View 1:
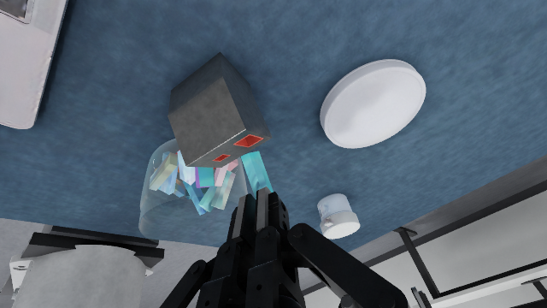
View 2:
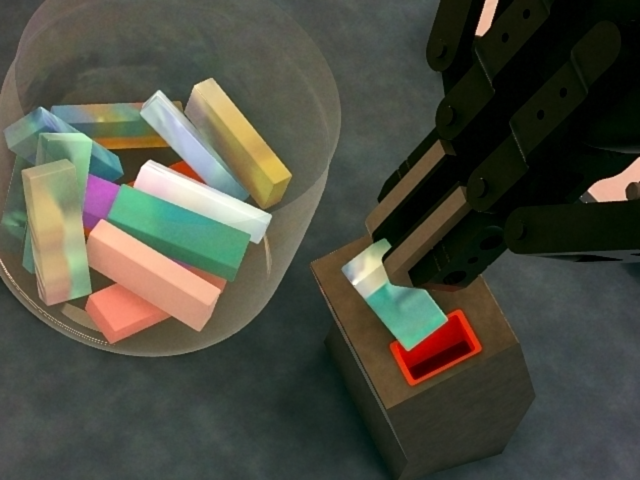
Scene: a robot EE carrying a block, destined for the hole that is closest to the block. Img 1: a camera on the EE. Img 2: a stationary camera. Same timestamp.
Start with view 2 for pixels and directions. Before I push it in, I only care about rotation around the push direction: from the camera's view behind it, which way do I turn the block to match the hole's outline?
Clockwise
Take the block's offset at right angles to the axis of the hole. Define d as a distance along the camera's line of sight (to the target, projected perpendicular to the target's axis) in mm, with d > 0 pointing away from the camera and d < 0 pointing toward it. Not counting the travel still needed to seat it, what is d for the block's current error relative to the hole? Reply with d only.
3.6
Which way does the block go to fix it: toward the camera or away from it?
Toward the camera, 3.6 mm.
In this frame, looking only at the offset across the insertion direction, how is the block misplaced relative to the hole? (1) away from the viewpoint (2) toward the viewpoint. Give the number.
1
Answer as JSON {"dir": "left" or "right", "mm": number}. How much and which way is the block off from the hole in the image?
{"dir": "left", "mm": 1.6}
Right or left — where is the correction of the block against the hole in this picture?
Right
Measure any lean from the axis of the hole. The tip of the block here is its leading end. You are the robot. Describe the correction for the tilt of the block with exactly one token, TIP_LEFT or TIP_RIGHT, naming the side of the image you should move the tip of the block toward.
TIP_LEFT
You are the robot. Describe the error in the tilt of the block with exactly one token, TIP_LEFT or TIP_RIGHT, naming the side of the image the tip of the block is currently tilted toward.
TIP_RIGHT
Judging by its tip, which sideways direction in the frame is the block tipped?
Right
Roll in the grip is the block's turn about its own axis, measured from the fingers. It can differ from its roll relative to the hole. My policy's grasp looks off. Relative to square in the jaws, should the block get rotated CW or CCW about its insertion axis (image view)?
CW
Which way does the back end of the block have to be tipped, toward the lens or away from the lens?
Toward the lens
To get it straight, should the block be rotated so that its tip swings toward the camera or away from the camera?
Away from the camera
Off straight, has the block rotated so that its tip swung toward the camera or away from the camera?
Toward the camera
